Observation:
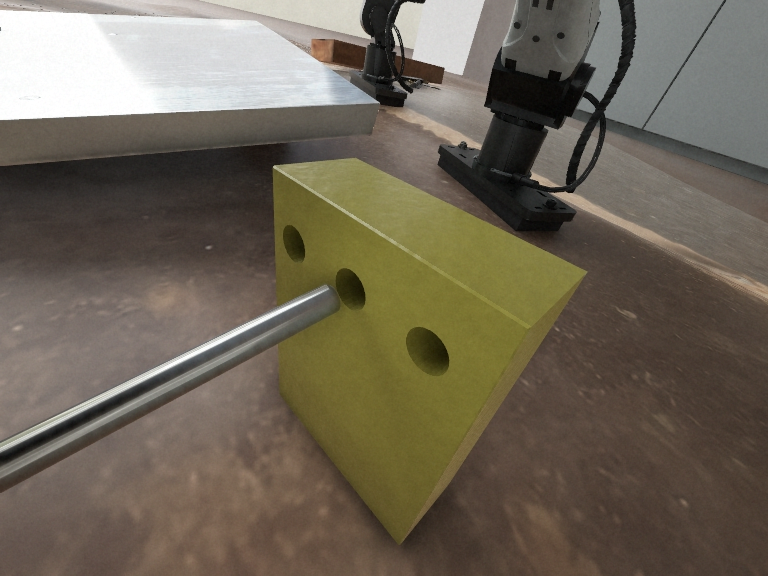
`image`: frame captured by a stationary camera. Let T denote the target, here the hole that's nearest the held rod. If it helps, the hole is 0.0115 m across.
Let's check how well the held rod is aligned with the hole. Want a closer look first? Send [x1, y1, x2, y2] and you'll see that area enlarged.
[220, 250, 400, 430]
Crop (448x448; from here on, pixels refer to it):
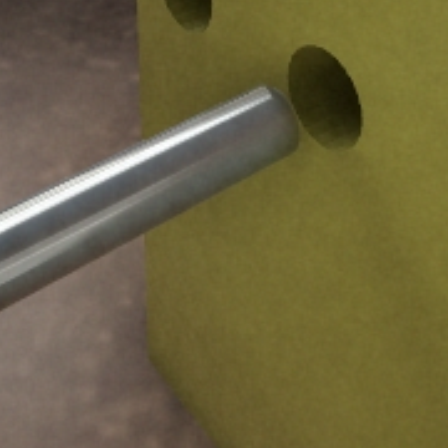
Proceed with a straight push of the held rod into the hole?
No. Tilt the held rod's back end 3.7° up in the image and 12.9° toward the camera, pivoting on its leading end. Then push it straight in.
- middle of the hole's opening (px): [323, 99]
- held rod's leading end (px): [286, 113]
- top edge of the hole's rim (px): [300, 46]
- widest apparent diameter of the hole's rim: 114 px
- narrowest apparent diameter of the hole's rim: 64 px
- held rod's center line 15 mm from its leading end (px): [143, 187]
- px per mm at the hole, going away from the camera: 5.6
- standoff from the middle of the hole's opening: 0.005 m
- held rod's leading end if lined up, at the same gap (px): [286, 115]
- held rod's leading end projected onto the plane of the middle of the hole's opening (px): [324, 97]
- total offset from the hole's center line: 0.000 m
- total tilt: 13.4°
